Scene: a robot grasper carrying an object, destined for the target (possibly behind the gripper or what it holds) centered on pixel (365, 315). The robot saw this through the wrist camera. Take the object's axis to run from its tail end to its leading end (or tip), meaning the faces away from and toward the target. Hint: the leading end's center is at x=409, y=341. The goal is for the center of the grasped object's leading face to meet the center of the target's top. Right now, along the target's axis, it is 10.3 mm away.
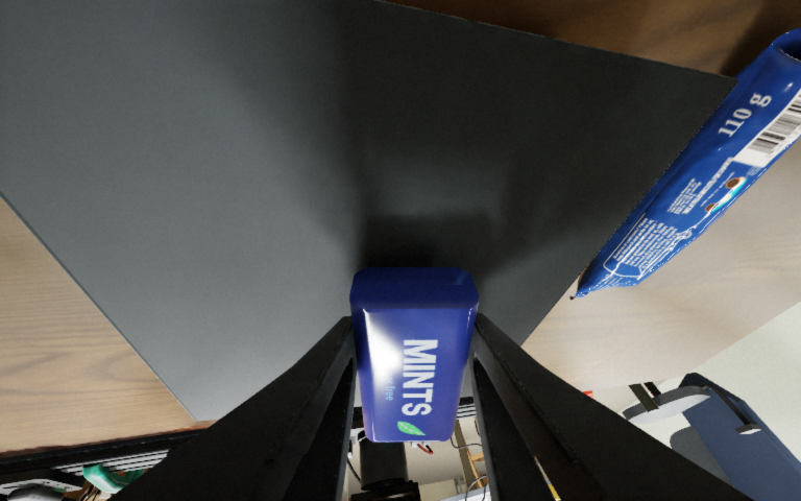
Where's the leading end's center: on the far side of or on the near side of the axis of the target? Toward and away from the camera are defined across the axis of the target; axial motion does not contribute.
Far side
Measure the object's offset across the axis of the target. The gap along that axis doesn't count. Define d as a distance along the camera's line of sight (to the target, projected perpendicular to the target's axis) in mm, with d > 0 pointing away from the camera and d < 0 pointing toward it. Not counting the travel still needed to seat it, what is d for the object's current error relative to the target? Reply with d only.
8.1
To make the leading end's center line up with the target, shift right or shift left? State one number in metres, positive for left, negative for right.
0.0173
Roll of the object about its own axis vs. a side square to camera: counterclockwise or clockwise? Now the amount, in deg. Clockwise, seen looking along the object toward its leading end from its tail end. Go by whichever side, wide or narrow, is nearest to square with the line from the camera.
Clockwise, 3 degrees
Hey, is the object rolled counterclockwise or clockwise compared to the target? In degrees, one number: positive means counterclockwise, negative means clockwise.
8
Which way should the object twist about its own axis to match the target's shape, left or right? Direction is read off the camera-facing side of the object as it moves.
Right
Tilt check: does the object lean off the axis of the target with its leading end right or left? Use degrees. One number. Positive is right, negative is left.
7
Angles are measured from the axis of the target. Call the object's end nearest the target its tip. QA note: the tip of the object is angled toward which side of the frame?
Right
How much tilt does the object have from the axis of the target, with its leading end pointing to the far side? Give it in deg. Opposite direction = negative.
12
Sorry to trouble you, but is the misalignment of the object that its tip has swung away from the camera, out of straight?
Yes
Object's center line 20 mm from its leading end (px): x=411, y=385
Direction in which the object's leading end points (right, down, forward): [-0.01, -0.51, 0.86]
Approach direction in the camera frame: [-0.14, -0.66, 0.74]
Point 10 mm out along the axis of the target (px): x=366, y=336
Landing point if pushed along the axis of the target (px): x=405, y=320
